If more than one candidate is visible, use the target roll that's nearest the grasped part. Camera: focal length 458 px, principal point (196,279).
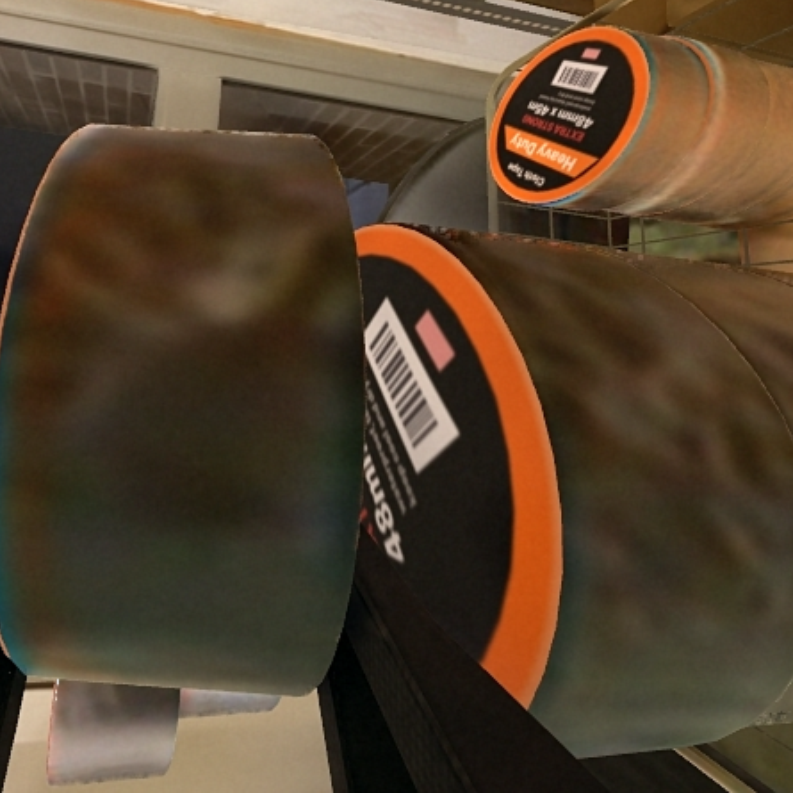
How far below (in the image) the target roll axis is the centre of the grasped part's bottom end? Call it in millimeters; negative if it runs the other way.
-14.9
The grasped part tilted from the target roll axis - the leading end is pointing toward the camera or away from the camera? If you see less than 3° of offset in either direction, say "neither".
Toward
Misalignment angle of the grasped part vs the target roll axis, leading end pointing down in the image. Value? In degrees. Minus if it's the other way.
1.0
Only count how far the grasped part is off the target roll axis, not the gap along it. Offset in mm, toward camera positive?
6.3 mm
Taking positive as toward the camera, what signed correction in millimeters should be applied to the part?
-6.3 mm
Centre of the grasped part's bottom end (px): (285,384)
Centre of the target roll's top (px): (349,444)
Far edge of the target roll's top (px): (271,431)
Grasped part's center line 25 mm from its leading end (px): (192,378)
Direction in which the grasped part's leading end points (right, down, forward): [1.00, 0.06, -0.02]
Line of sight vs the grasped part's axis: 79.6°
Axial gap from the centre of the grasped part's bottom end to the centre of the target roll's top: 21.5 mm
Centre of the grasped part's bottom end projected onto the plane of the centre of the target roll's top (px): (358,389)
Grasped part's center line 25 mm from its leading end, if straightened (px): (193,379)
